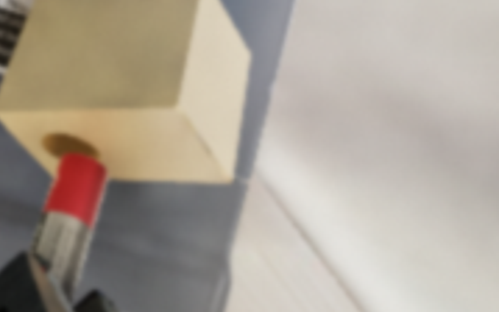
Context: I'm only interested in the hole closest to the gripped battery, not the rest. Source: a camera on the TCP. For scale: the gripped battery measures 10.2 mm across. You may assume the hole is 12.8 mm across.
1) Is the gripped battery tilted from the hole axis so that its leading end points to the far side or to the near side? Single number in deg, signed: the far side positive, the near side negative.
-1
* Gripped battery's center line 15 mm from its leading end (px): (64, 230)
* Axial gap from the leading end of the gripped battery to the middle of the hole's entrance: 0.6 mm
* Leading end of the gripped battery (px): (86, 159)
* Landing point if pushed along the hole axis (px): (87, 156)
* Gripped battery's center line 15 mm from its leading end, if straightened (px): (66, 230)
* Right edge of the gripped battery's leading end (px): (109, 167)
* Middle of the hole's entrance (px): (70, 149)
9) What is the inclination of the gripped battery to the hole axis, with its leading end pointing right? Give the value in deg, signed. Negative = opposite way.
1
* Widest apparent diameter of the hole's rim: 62 px
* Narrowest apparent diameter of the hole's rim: 27 px
